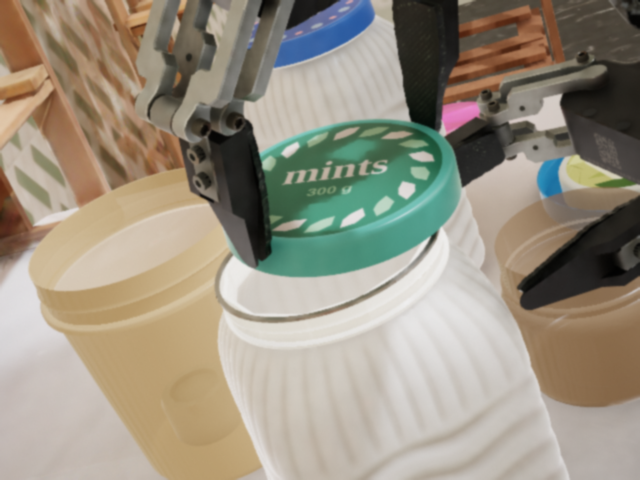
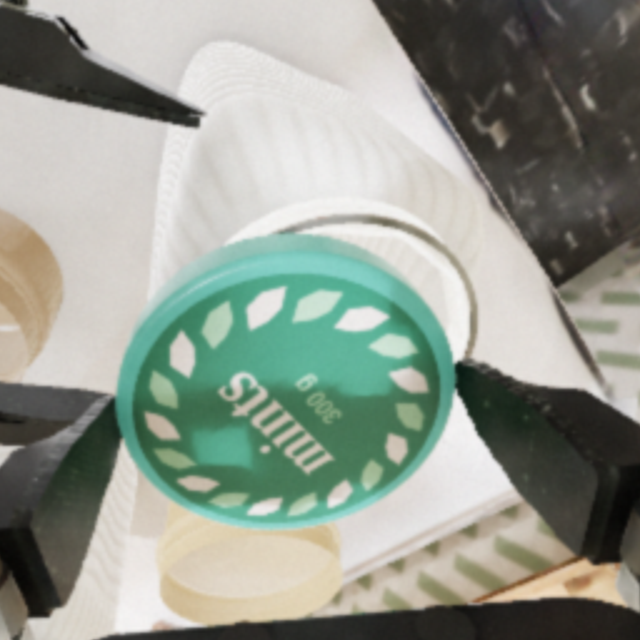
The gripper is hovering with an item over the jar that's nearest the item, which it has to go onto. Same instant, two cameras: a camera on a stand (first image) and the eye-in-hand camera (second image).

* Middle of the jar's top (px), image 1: (324,248)
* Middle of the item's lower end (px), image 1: (341,205)
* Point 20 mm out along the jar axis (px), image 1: (306,201)
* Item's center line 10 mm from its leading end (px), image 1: (335,182)
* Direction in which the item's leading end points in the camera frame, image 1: [0.23, 0.82, 0.52]
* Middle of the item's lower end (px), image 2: (282,394)
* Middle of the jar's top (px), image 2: (328,364)
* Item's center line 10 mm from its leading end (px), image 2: (285,415)
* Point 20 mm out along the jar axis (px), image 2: (344,410)
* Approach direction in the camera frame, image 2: [-0.08, -0.67, 0.74]
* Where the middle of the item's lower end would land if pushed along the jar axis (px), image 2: (278,375)
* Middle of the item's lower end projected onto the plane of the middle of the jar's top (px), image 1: (348,225)
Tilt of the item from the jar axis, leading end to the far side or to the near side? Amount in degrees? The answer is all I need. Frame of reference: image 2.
Far side, 6.1°
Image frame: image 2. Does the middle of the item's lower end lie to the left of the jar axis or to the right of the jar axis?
Left
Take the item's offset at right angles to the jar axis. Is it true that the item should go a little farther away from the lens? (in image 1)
No
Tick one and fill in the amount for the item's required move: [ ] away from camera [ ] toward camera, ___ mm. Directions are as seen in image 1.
Toward camera, 10 mm
